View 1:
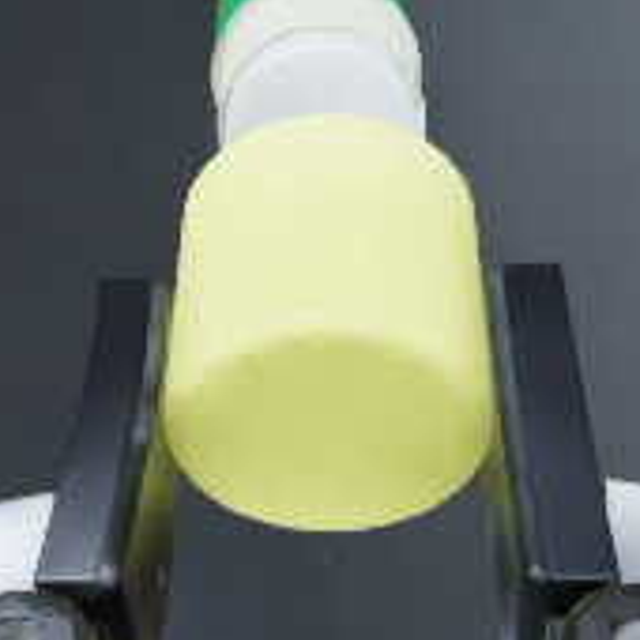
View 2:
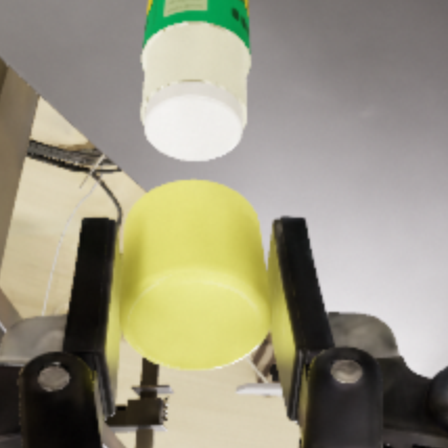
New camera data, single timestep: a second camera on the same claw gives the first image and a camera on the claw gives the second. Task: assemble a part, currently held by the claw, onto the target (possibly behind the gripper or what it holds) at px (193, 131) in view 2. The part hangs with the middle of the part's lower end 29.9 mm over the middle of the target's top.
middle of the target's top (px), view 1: (321, 141)
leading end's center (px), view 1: (327, 230)
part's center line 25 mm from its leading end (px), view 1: (327, 406)
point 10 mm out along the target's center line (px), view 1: (324, 171)
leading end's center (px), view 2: (192, 233)
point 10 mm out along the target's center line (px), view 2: (192, 162)
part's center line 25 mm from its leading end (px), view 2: (195, 311)
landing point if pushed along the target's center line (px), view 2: (195, 135)
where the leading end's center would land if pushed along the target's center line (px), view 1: (317, 129)
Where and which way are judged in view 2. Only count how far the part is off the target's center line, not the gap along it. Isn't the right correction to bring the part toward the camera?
Yes
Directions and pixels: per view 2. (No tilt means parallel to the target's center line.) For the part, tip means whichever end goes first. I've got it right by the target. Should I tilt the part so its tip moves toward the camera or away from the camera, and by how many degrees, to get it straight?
Tip toward the camera, 16°
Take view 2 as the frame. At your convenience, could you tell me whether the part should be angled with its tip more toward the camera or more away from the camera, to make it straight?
Toward
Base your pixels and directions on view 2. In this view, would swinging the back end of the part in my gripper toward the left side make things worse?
No
